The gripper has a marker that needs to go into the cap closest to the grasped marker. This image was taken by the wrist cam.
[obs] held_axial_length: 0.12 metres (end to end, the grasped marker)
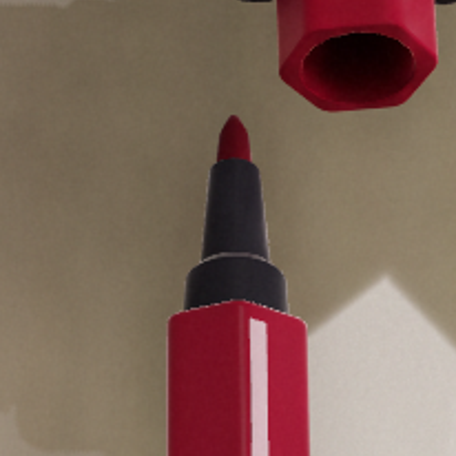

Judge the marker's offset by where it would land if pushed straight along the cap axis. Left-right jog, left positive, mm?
-9.3 mm

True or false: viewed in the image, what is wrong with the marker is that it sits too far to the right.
False

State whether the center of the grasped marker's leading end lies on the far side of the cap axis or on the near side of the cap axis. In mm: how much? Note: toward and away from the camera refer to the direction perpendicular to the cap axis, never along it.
far side, 2.9 mm

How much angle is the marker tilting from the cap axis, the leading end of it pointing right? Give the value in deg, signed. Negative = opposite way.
0.8

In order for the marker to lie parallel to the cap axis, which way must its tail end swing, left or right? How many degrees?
right, 0.8°
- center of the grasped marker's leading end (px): (233, 115)
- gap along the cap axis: 1.4 mm
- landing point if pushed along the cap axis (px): (233, 98)
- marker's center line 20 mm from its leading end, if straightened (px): (240, 363)
